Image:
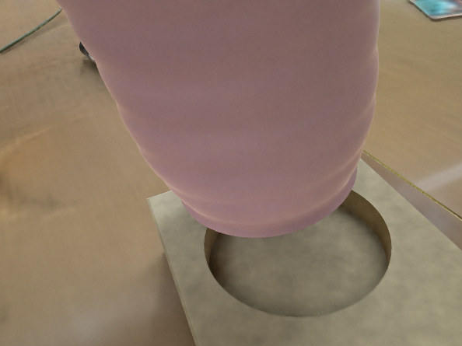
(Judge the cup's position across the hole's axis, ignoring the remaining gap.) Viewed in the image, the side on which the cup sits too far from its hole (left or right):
Left

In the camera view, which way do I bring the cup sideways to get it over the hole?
To the right

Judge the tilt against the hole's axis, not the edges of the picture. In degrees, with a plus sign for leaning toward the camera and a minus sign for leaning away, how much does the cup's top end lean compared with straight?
+3°

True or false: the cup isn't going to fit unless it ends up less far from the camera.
True

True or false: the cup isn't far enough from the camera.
False

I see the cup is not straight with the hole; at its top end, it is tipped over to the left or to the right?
It is tipped to the left.

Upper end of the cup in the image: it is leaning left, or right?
left

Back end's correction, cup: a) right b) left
a
